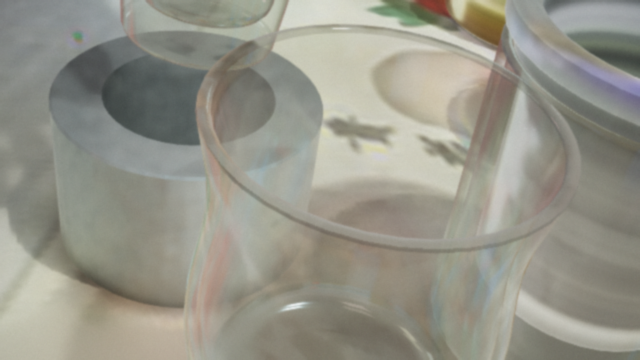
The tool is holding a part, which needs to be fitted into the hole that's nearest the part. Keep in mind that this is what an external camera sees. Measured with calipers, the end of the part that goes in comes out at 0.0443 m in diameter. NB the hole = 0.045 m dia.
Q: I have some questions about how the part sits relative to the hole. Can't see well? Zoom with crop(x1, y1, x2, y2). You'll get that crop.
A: crop(20, 0, 340, 320)
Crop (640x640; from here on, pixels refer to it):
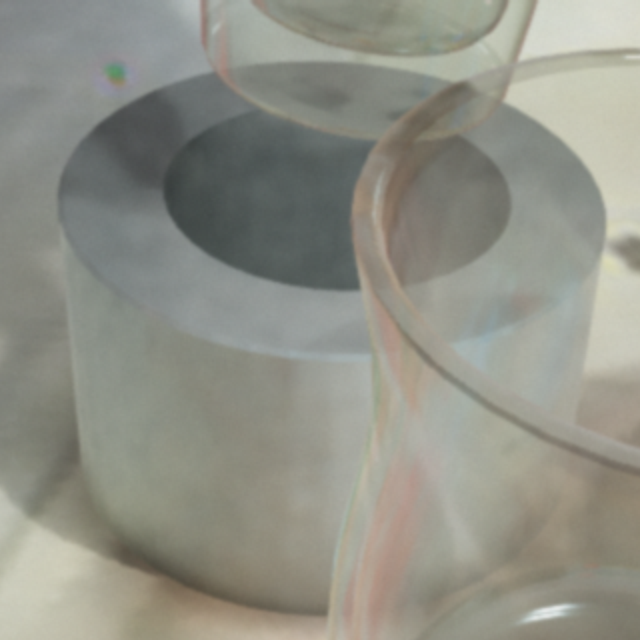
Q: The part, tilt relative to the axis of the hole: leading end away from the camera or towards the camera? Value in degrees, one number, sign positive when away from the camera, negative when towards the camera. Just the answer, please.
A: -1
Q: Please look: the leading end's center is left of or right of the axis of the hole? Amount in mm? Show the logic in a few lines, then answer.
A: Leading end at [356, 67], hole at [340, 189]
Gap along the axis ≈ 17.0 mm
Pushed straight in, it lands at [351, 181]
Its miss has a component of 10.1 px right
Scale that way ≈ 7.68 px/mm
Offset = 10.1 / 7.68 = 1.3 mm
So: 1.3 mm right
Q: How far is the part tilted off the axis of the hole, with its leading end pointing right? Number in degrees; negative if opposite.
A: -6
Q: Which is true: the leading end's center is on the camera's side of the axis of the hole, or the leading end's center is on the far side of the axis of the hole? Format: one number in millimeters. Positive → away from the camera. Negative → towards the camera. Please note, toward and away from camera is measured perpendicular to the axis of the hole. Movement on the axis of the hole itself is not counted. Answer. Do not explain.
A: 2.0
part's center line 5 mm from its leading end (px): [361, 31]
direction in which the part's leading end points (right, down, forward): [-0.23, 0.78, 0.58]
